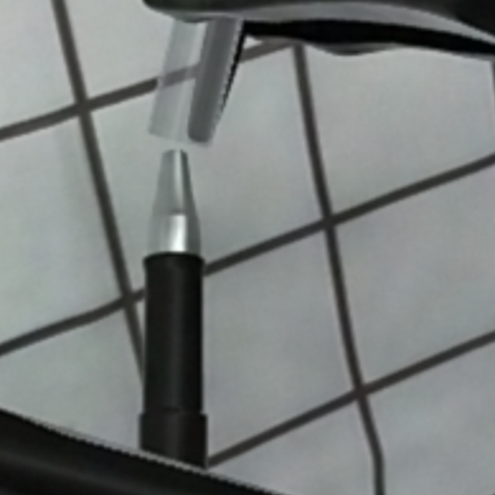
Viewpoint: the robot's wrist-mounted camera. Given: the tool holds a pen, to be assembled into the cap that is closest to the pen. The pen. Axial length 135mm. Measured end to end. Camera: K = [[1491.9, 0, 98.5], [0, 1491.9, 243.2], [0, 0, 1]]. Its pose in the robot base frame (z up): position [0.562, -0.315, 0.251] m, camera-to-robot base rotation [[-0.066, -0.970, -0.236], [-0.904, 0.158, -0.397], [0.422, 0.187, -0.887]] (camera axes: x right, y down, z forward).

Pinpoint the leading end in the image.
[174, 152]
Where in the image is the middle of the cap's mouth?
[178, 141]
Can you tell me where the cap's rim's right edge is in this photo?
[209, 148]
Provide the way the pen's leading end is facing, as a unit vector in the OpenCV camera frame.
[0.02, -0.97, 0.25]
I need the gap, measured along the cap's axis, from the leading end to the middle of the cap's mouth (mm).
2 mm
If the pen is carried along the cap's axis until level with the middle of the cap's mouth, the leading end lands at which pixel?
[177, 141]
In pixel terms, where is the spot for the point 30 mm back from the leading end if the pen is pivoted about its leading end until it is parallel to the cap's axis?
[124, 359]
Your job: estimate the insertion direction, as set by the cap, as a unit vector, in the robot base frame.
[0.95, -0.33, -0.01]
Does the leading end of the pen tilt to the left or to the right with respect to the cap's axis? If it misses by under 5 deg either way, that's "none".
left
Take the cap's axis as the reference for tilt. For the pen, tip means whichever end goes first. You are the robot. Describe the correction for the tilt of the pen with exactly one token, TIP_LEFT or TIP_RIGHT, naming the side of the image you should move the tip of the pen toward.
TIP_RIGHT
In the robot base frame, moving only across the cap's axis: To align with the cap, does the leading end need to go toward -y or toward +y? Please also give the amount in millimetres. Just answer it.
-y, 4 mm
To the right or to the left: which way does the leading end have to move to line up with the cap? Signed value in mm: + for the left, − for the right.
0
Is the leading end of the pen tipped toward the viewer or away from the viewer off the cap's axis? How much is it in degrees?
away, 19.7 deg
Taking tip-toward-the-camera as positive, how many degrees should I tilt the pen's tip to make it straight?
19.7 degrees
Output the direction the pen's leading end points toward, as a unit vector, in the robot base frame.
[0.88, -0.27, -0.40]
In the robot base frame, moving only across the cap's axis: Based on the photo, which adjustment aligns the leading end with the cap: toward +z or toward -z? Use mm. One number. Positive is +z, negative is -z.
-7
